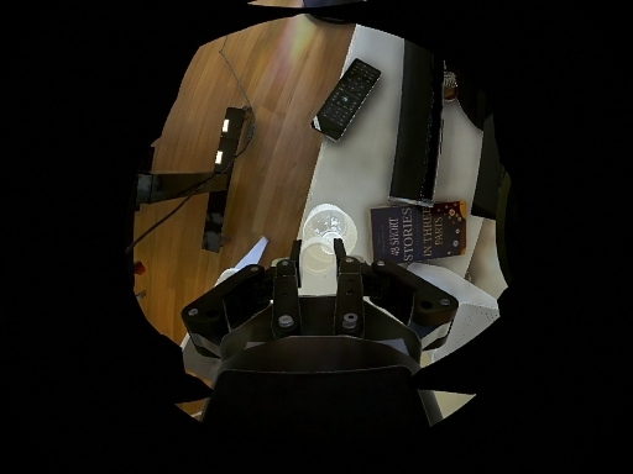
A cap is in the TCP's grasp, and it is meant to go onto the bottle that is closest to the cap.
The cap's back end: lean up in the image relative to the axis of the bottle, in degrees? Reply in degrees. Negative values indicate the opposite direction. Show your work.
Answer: Leading end at (318, 253)
10 mm back along its center line: (318, 258)
If it were straight, that would be at (317, 257)
The difference has a component of 1.0 px down in the image
At about 1.31 px/mm, that's 1.0 / 1.31 = 0.8 mm
Its back end leans asin(0.8 / 10) = 5° that way, so its leading end points up in the image
Answer: -5
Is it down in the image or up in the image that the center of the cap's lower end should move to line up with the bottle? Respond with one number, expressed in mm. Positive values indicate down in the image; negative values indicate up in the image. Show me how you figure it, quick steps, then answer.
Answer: Leading end at (318, 253), bottle at (332, 243)
Gap along the axis ≈ 49.8 mm
Pushed straight on, it lands at (318, 240)
Its miss has a component of 3.0 px up in the image
Scale that way ≈ 1.0 px/mm
Offset = 3.0 / 1.0 = 3.0 mm
Answer: 3.0
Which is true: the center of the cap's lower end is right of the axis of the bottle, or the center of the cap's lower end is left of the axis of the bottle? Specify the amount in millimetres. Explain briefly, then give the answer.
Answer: Leading end at (318, 253), bottle at (332, 243)
Gap along the axis ≈ 49.8 mm
Pushed straight on, it lands at (318, 240)
Its miss has a component of 14.2 px left
Scale that way ≈ 1.02 px/mm
Offset = 14.2 / 1.02 = 13.9 mm
Answer: 13.9 mm left
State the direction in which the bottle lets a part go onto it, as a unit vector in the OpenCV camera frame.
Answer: [0.01, -0.19, 0.98]
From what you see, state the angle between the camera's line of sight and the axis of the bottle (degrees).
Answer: 13
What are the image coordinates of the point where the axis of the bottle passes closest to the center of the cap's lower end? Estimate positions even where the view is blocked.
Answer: (335, 257)
